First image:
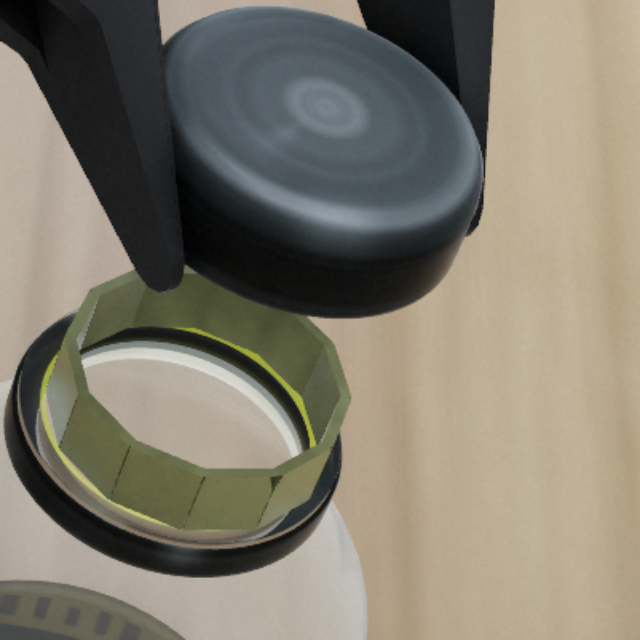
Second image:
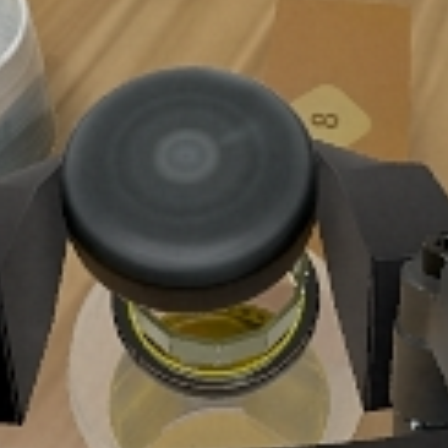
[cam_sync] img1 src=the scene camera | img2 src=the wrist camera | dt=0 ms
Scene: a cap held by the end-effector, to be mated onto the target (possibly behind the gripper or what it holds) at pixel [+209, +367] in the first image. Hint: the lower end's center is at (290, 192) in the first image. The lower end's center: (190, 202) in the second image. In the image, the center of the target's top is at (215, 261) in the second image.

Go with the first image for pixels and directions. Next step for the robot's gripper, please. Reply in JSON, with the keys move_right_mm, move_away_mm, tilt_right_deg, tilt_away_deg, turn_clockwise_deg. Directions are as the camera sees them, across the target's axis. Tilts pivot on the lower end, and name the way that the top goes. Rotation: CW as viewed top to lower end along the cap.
{"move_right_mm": -1.1, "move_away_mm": -4.4, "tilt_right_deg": -1, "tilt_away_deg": 0, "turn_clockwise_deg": 0}
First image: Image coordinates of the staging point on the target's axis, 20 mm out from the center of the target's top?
(256, 250)
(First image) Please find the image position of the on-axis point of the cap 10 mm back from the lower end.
(317, 129)
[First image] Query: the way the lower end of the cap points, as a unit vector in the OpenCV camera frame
[-0.38, 0.72, 0.59]
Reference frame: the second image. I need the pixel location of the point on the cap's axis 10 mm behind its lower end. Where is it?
(187, 168)
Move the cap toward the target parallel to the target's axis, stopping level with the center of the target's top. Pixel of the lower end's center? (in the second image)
(195, 274)
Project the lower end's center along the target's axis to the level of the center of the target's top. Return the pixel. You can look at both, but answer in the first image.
(227, 347)
